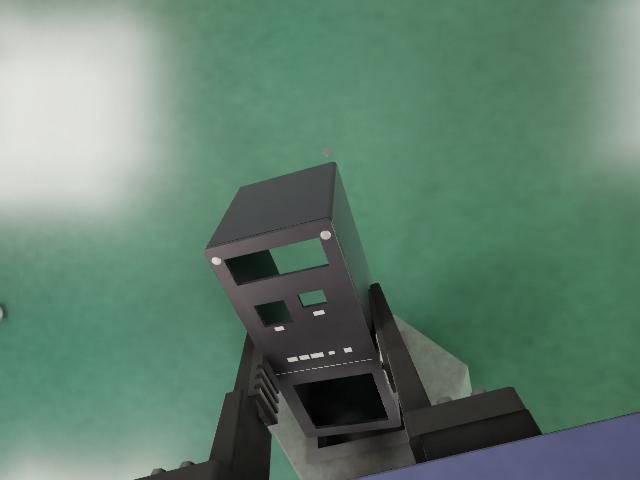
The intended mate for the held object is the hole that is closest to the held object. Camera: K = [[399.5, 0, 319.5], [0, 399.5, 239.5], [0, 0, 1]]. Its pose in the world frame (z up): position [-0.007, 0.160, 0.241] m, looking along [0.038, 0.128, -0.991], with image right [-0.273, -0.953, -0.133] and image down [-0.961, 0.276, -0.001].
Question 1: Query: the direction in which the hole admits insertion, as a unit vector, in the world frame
[-0.84, 0.00, -0.54]

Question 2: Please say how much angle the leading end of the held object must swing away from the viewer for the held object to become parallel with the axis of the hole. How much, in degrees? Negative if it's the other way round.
+1

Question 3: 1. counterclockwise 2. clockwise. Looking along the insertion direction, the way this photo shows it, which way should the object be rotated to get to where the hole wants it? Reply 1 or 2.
1

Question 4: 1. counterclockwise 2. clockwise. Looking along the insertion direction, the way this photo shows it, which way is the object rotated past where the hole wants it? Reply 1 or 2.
2

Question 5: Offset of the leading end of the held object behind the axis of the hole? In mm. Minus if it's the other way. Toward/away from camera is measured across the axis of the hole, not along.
-0.6

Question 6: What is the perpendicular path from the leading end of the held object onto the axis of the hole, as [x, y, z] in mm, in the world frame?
[0.6, -2.7, -1.0]

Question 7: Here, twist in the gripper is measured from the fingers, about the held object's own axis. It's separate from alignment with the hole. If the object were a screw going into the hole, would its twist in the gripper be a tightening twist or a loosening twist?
It would be a tightening twist of 7 degrees.

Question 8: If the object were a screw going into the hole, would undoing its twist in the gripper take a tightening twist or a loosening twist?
It would take a loosening twist of 7 degrees.

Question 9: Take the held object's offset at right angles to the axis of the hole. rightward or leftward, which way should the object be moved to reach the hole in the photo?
rightward

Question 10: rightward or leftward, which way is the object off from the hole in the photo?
leftward

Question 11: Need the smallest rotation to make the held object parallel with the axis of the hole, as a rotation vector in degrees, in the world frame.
[0, -1, 0]
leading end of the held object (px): (352,387)
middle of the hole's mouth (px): (360,389)
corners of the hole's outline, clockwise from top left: (315,361), (396,341), (419,426), (317,448)
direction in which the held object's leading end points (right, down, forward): [0.30, 0.82, 0.49]

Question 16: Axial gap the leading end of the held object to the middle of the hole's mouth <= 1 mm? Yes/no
no
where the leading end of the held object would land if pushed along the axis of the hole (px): (355,393)
